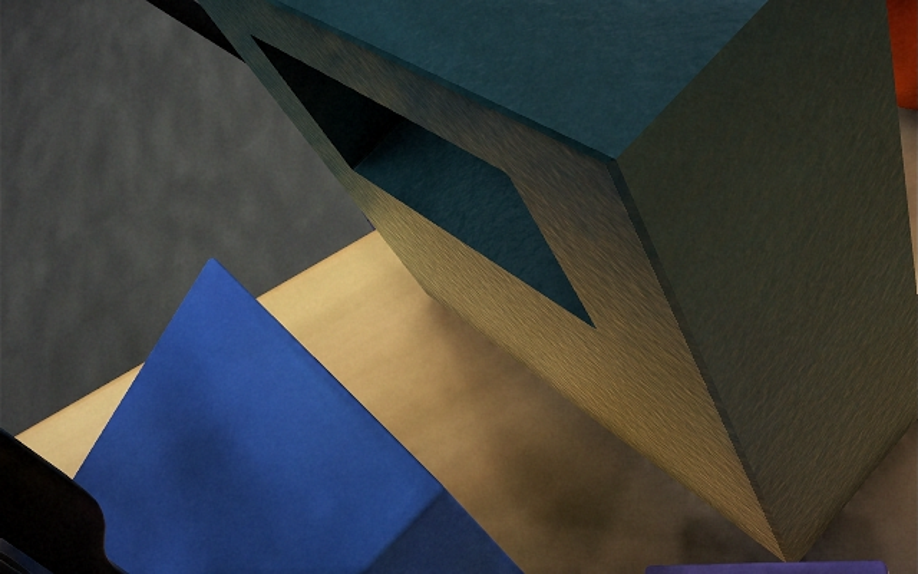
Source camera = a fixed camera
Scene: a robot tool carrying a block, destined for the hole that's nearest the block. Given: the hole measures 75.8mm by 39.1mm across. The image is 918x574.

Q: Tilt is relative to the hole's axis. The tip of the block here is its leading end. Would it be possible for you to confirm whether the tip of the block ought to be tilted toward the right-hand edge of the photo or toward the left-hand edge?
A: It ought to be tilted toward the left-hand edge.
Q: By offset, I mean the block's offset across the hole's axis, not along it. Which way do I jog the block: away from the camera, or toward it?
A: toward
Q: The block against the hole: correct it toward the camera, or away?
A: toward the camera
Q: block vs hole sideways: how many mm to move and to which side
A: 23 mm, left
